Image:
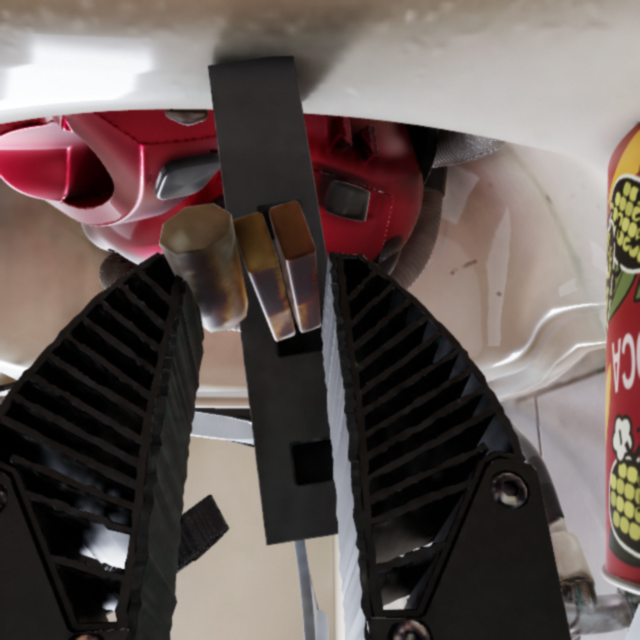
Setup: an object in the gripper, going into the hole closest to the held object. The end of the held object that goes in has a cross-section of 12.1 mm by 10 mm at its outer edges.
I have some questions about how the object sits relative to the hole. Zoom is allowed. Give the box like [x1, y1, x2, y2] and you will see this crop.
[210, 240, 350, 380]
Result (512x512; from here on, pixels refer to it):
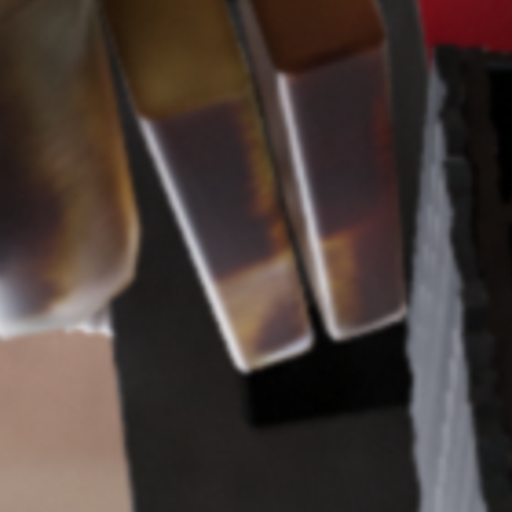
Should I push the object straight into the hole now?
Not yet. Twist the object 10 deg clockwise, as seen from its back end. Then guide it straight in.
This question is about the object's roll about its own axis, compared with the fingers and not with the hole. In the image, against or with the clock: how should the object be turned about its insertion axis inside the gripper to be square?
with the clock
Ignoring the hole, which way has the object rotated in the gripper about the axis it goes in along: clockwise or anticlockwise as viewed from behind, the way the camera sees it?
anticlockwise
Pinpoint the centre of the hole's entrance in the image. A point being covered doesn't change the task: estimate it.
(322, 343)
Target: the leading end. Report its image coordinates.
(301, 280)
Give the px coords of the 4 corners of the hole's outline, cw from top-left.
(224, 285), (399, 258), (421, 401), (244, 429)
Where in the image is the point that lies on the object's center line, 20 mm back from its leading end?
(282, 193)
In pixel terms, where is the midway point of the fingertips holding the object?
(189, 210)
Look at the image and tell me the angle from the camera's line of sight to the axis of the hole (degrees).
15
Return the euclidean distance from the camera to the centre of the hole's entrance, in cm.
17.5 cm
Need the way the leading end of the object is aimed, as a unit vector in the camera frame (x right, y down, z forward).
[0.01, 0.25, 0.97]
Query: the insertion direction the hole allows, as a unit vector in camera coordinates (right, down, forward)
[0.03, 0.26, 0.96]
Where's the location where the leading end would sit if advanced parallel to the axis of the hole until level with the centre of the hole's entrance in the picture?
(319, 344)
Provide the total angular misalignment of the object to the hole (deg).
1
